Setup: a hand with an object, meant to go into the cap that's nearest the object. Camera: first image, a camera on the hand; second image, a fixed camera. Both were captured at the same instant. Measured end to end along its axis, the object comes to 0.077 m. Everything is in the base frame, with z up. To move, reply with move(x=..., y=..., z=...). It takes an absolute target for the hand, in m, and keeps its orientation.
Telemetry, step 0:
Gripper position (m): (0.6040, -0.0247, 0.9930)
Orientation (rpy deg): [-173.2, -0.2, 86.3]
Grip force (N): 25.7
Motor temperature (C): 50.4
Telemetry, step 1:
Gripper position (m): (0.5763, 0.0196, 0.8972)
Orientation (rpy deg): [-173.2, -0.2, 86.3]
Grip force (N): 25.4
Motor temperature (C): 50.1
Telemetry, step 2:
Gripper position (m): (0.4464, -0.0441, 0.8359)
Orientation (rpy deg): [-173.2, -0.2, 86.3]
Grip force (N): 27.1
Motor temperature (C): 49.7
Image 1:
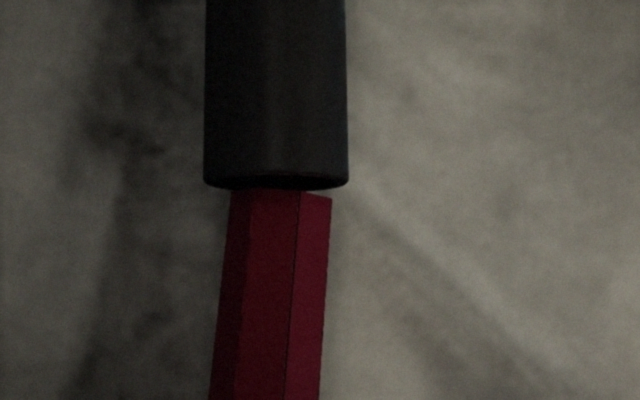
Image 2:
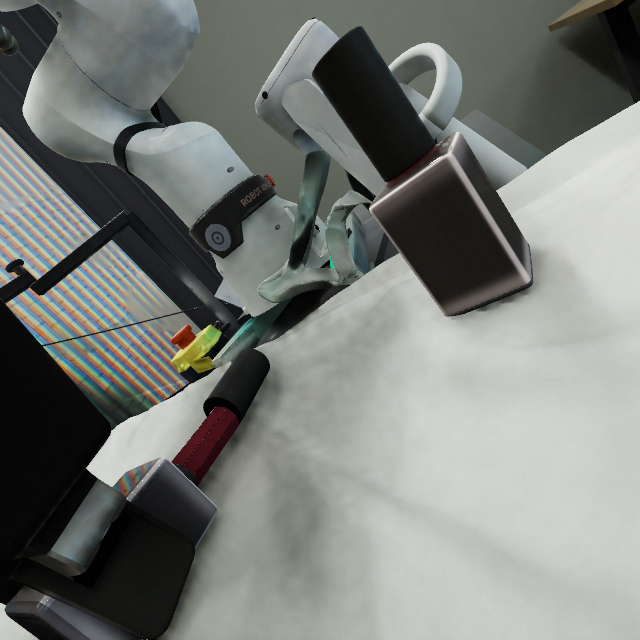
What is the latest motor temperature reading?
49.7 C
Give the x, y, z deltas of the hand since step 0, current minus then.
(-0.1576, -0.0194, -0.1571)
